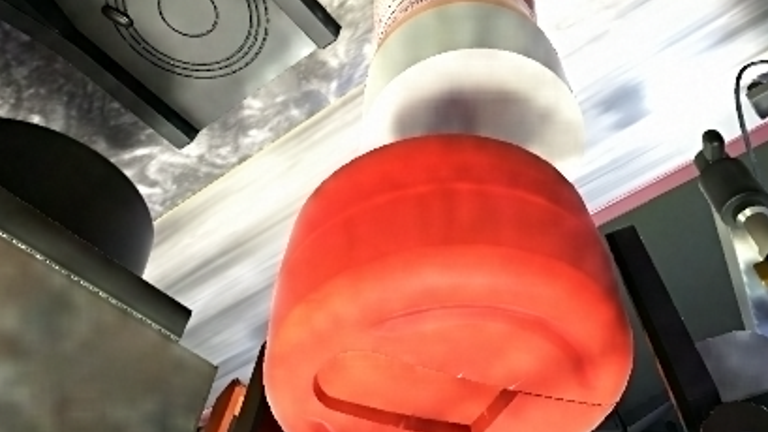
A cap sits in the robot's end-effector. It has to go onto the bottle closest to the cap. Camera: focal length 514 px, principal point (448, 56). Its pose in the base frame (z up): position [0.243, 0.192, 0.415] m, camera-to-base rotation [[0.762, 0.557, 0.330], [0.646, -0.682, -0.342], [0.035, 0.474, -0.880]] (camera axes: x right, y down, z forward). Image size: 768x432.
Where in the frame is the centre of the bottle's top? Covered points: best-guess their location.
(473, 153)
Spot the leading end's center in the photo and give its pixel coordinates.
(442, 258)
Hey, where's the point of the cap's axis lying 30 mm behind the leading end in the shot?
(449, 387)
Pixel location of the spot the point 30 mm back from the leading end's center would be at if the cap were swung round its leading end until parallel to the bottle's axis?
(445, 387)
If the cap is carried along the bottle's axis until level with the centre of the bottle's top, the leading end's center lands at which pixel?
(439, 172)
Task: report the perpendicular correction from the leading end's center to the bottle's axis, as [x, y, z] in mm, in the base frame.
[3.1, 11.5, 0.0]
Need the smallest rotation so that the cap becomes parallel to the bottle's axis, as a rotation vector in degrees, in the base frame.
[1, -1, 0]
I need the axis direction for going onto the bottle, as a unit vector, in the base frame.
[0.00, 0.00, -1.00]
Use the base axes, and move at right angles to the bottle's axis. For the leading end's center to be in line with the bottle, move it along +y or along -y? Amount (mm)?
+y, 11.5 mm
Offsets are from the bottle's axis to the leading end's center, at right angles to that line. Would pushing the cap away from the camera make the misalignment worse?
Yes
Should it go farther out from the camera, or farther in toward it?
Farther in toward the camera, 6.1 mm.
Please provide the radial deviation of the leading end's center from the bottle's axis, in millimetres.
11.9 mm
